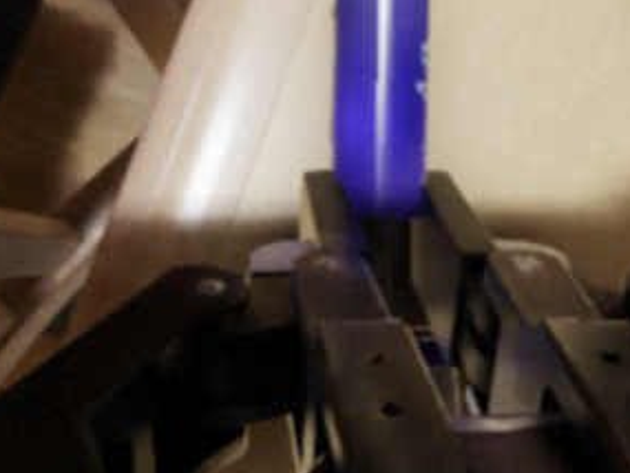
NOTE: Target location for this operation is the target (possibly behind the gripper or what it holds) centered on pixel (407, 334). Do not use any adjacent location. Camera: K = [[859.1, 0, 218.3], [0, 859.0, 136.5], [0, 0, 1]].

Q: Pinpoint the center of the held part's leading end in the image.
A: [376, 307]

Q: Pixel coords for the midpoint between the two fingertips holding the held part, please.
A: [371, 217]

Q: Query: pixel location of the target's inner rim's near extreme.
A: [408, 340]

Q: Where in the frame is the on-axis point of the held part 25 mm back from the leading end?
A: [378, 179]

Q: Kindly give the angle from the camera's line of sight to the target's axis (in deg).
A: 82

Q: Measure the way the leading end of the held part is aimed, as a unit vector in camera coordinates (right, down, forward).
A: [-0.02, 1.00, 0.00]

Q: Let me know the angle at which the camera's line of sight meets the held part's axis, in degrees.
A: 79

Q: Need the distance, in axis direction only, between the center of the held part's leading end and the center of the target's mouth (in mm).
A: 5

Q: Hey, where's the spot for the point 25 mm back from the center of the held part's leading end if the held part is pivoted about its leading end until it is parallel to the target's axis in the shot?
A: [367, 179]

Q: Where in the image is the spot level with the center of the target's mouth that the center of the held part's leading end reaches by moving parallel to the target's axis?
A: [378, 336]

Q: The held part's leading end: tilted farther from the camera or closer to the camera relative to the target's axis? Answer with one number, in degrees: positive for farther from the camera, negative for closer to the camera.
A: 4

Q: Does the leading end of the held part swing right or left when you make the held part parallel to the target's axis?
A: Right

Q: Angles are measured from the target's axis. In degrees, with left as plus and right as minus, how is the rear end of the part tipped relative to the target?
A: -5°

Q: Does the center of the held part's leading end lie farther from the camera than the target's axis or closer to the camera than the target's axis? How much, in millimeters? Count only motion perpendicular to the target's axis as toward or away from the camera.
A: Unclear from this view: probably between 12 mm closer and 1 mm farther. A closer look or another angle would help.
